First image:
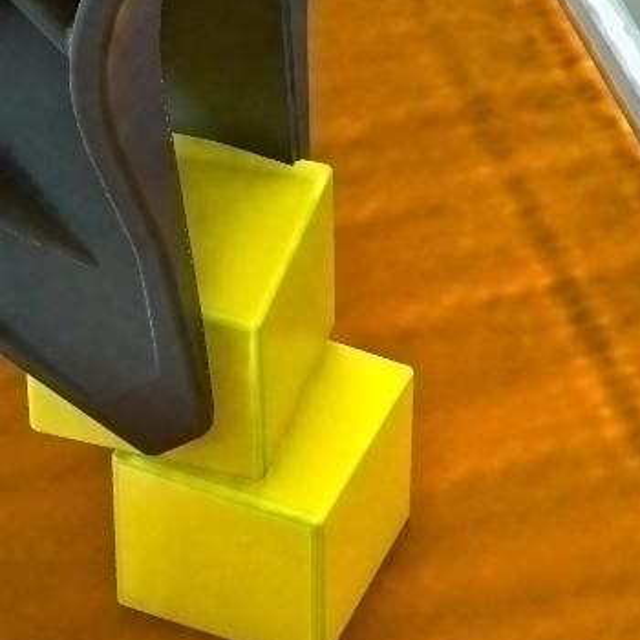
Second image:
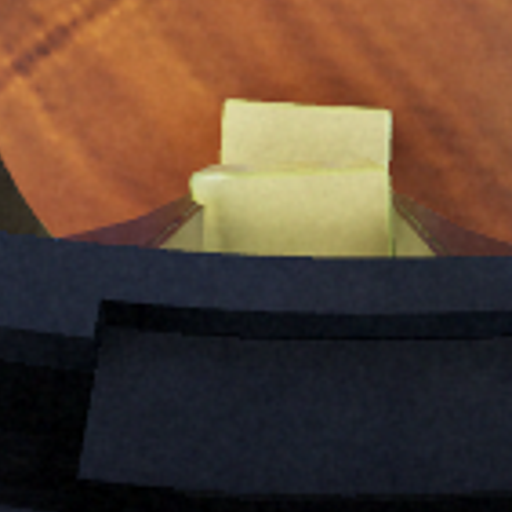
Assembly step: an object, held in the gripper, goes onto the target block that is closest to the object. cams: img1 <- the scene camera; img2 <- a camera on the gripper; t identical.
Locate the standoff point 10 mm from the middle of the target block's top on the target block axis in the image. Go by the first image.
(263, 355)
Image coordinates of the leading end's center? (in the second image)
(298, 247)
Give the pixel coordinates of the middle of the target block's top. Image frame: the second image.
(303, 185)
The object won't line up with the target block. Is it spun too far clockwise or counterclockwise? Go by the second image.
It's spun 7° too far counterclockwise.
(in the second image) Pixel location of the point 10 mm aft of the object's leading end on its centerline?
(298, 255)
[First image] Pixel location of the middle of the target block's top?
(264, 409)
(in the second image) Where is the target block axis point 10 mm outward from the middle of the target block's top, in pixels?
(301, 189)
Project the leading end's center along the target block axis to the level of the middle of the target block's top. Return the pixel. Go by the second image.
(298, 246)
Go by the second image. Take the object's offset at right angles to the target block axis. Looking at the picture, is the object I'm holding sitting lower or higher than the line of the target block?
lower
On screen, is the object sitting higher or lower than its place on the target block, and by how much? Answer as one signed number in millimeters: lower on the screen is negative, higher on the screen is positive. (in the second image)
-11.1 mm
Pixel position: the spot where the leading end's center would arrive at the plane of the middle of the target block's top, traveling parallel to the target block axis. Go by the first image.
(185, 381)
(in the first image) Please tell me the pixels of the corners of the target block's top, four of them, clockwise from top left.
(210, 297), (417, 364), (321, 526), (106, 455)
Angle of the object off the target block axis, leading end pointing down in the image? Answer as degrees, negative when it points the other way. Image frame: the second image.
0
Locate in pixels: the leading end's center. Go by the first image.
(185, 376)
